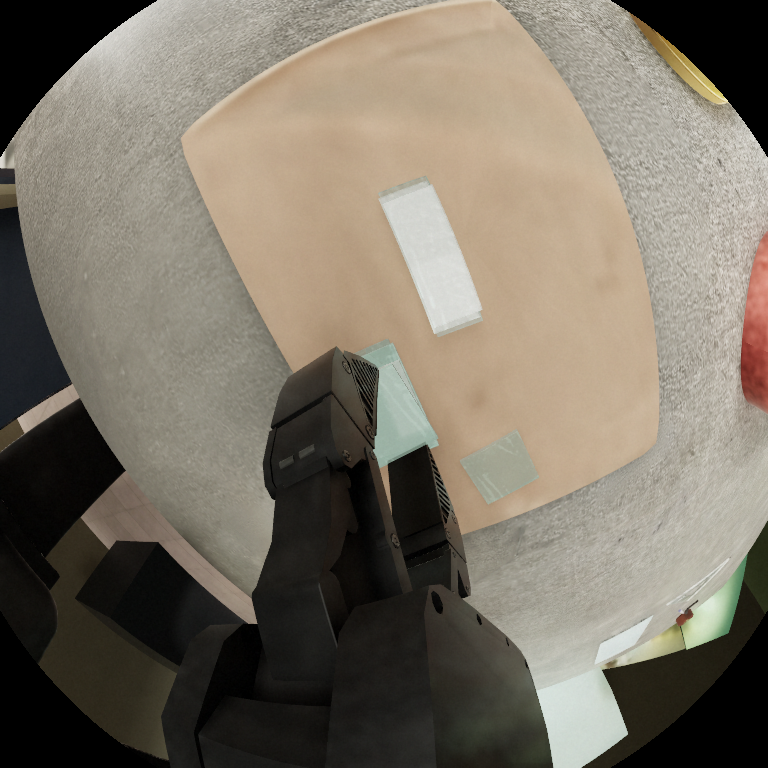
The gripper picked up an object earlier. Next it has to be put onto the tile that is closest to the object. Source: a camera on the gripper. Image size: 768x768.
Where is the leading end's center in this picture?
[382, 420]
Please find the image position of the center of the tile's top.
[382, 416]
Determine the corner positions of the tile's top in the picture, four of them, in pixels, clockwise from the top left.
[327, 390], [399, 360], [434, 439], [368, 462]
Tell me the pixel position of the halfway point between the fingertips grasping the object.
[383, 416]
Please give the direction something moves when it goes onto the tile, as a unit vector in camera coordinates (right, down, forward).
[0.04, -0.38, 0.92]
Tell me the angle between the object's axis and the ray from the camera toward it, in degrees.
28.9
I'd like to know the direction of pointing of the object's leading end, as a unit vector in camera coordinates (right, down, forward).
[-0.02, -0.38, 0.93]
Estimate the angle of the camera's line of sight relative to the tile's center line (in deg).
28.3
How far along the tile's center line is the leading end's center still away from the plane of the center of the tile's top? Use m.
0.0044 m
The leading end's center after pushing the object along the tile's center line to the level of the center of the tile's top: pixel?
[383, 416]
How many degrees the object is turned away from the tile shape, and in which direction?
7.1° counterclockwise
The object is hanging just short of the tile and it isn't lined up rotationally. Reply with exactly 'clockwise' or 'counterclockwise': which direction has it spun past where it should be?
counterclockwise
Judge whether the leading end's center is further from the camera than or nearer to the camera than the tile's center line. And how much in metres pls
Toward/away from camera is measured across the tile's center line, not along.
0.0002 m further
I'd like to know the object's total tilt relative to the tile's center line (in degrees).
3.4
